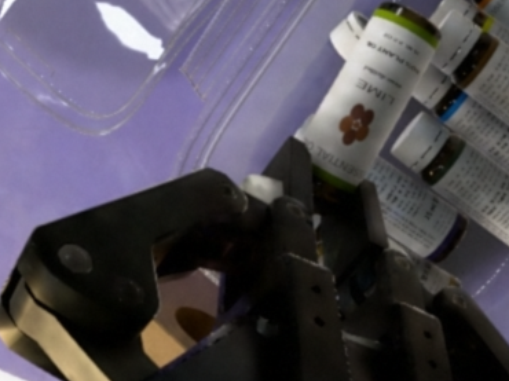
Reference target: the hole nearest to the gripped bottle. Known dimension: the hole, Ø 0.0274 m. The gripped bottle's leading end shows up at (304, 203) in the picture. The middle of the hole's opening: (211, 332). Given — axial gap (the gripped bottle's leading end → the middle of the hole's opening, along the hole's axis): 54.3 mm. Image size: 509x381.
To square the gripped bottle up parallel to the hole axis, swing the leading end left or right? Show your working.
Leading end at (304, 203)
50 mm back along its center line: (383, 70)
If it were straight, that would be at (386, 72)
The difference has a component of 4.2 px left
At about 3.07 px/mm, that's 4.2 / 3.07 = 1.4 mm
Its tail end leans asin(1.4 / 50) = 2° that way, so its leading end points right
So: left
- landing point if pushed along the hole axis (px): (216, 332)
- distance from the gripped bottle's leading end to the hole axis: 3.0 mm
